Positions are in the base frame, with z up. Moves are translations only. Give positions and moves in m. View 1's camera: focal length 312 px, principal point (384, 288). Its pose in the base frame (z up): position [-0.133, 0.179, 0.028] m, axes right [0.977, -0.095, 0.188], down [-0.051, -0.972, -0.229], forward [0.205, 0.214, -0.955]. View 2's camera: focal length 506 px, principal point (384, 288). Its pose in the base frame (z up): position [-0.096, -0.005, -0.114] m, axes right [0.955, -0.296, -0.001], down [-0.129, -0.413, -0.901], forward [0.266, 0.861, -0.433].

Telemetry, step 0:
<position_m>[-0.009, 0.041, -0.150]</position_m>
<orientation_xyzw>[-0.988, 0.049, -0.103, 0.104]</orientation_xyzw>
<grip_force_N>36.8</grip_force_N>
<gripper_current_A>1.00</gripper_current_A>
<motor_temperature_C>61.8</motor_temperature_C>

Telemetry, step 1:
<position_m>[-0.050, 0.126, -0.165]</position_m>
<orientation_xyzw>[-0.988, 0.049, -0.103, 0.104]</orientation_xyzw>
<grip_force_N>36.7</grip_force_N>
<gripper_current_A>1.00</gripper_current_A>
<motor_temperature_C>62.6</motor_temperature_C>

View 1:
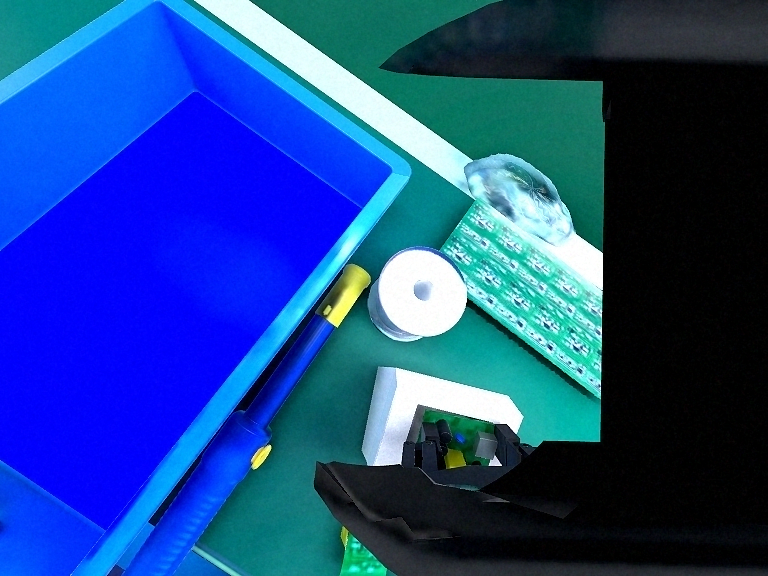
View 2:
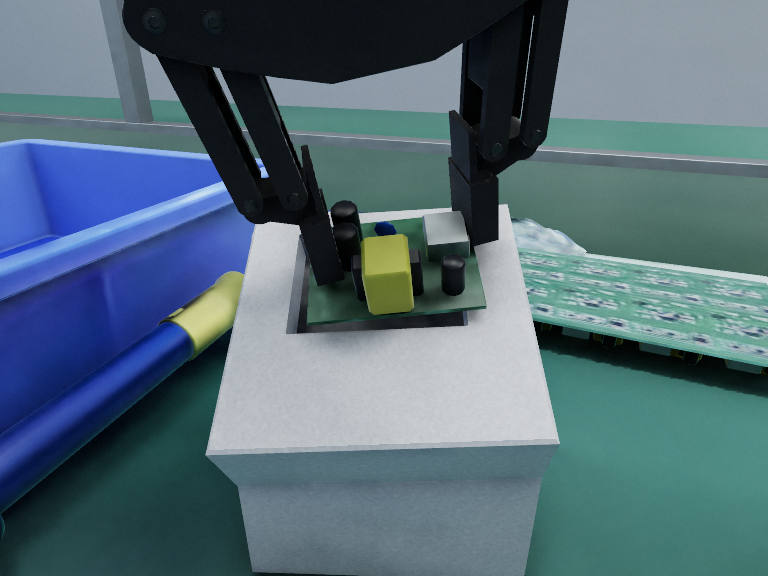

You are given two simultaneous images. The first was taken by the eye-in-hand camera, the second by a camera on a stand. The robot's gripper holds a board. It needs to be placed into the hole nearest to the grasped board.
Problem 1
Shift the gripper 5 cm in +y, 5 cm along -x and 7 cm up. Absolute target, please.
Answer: [-0.100, 0.176, -0.095]
